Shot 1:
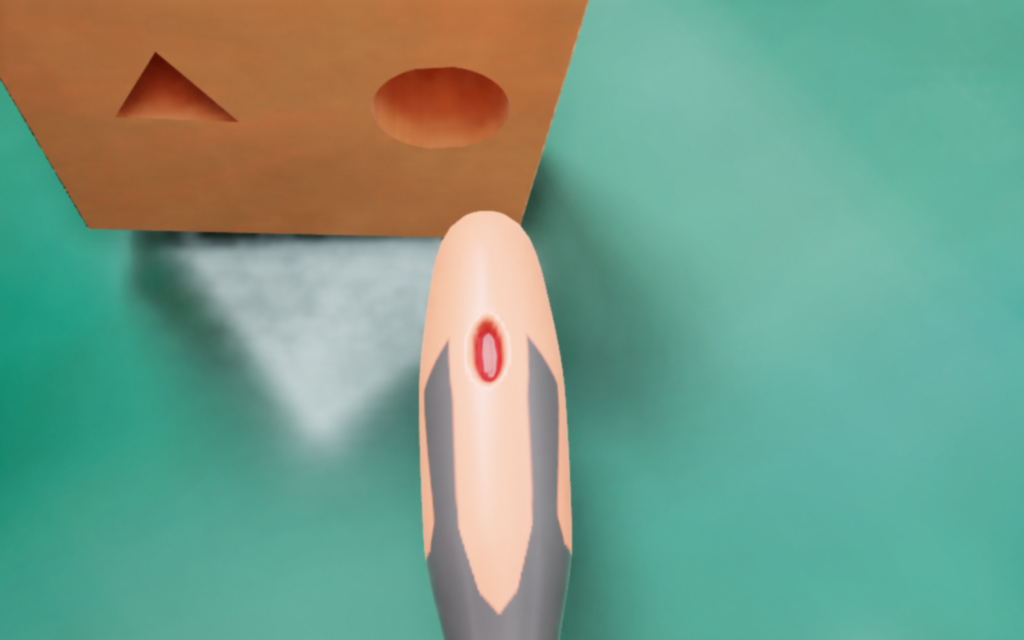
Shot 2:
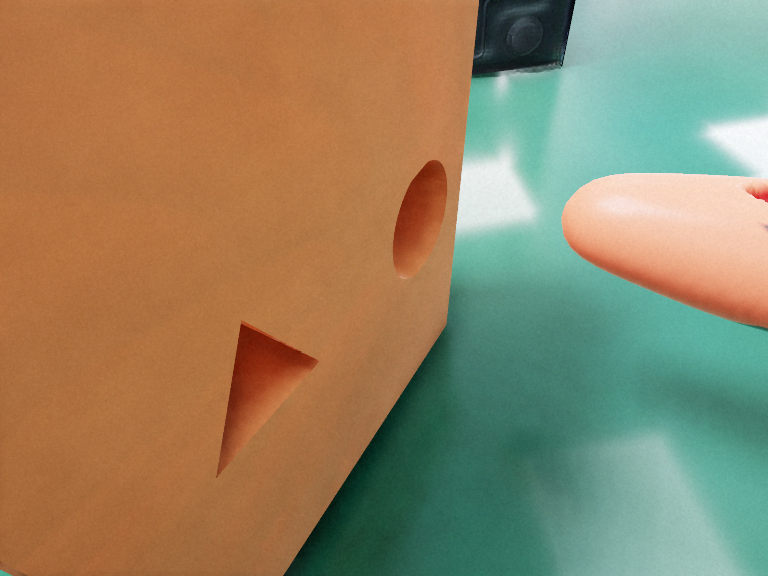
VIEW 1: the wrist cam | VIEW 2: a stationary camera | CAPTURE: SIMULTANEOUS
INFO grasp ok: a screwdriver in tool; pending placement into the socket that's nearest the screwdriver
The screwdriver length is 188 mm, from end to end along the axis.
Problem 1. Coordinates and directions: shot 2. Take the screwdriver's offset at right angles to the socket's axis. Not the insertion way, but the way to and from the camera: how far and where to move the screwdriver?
2.5 mm closer to the camera
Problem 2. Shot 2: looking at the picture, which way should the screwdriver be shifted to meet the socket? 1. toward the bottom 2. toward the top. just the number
1
